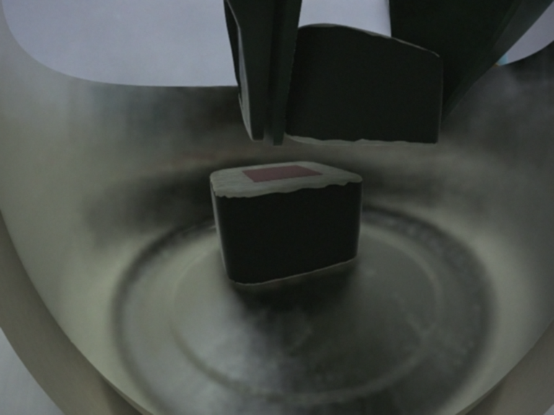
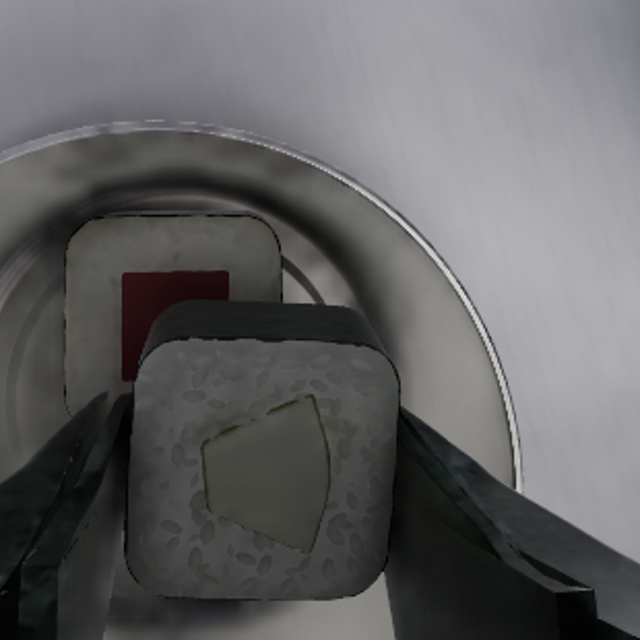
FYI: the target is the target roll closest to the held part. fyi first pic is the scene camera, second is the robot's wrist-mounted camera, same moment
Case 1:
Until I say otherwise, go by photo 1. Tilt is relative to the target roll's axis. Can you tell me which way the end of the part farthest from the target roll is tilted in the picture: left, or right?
Right
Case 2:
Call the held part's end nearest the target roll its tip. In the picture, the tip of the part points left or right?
left
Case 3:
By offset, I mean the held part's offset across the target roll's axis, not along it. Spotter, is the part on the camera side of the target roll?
Yes
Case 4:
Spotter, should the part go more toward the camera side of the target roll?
No
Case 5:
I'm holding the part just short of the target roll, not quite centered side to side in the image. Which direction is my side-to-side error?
Rightward.
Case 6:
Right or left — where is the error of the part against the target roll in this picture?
Right
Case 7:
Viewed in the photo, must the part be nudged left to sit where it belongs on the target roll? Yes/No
Yes
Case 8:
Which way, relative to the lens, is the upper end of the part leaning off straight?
Toward the lens
